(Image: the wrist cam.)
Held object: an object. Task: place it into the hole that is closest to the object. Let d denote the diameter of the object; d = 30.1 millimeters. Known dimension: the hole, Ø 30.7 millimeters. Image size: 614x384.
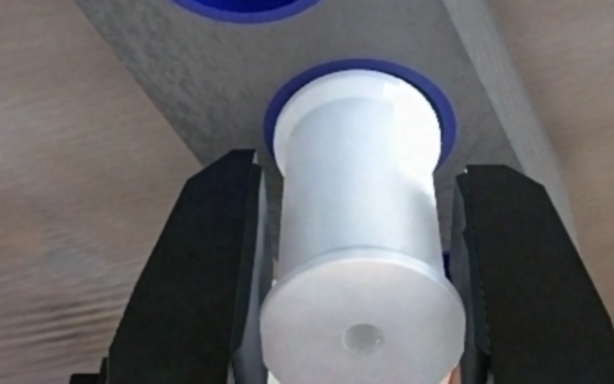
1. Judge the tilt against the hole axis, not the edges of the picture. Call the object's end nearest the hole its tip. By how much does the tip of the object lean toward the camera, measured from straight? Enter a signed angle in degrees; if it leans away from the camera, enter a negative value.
-9.2°
